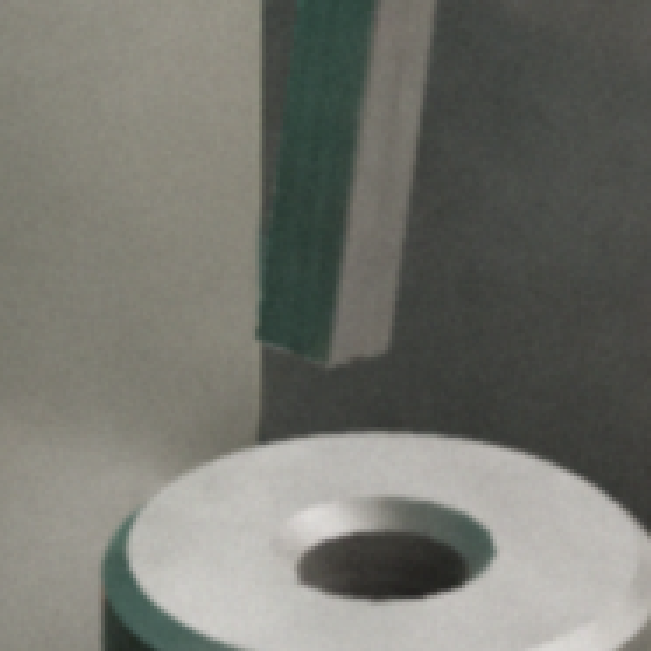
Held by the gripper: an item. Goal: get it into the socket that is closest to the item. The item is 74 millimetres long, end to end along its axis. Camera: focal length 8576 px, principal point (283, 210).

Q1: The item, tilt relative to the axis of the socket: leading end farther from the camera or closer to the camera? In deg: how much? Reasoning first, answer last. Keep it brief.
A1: If it were straight, the item would be seen about 64° from end-on
It's seen about 73° from end-on
Its upper end leans 73 - 64 = 9° farther from the camera, so its leading end points closer to the camera
So: Closer, 9°
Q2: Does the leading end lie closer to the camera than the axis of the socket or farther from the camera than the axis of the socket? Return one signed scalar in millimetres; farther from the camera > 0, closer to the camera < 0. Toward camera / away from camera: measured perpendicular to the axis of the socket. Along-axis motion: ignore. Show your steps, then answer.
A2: Leading end at (321, 347), socket at (383, 548)
Gap along the axis ≈ 15.7 mm
Pushed straight in, it lands at (320, 527)
Its miss has a component of 19.9 px farther from the camera
Scale that way ≈ 5.9 px/mm
Offset = 19.9 / 5.9 = 3.4 mm
So: 3.4
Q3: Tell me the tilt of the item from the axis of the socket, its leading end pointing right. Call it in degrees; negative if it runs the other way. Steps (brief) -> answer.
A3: Leading end at (321, 347)
20 mm back along its center line: (354, 102)
If it were straight, that would be at (322, 114)
The difference has a component of 31.2 px right
At about 13.0 px/mm, that's 31.2 / 13.0 = 2.4 mm
Its upper end leans asin(2.4 / 20) = 7° that way, so its leading end points left
So: -7
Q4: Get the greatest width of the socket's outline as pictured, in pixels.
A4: 211 px
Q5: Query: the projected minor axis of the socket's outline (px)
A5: 97 px
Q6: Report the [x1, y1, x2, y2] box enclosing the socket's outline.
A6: [278, 499, 488, 597]
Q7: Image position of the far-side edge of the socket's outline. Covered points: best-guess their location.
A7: (383, 499)
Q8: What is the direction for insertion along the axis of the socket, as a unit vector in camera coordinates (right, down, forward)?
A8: [0.00, 0.90, 0.43]
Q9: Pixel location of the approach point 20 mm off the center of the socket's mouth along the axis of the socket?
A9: (385, 318)
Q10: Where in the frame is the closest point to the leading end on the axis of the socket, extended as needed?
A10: (384, 367)
